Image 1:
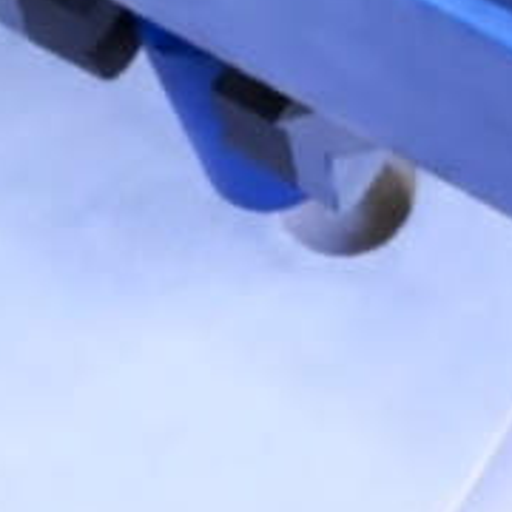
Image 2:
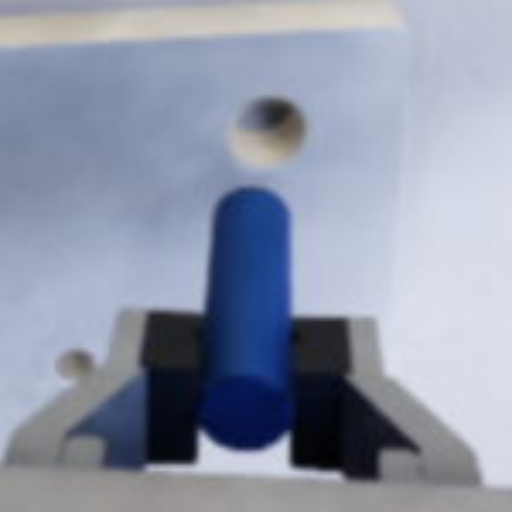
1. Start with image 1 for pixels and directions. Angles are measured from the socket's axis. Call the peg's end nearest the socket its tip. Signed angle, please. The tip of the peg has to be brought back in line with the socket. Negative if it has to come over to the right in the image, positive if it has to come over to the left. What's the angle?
9°
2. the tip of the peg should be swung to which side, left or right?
left
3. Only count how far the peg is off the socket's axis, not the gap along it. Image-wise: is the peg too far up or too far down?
Too far down
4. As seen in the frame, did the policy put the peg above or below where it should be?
Below
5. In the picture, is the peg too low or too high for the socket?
It's too low in the picture.
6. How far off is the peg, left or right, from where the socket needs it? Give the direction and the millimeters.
8.4 mm left
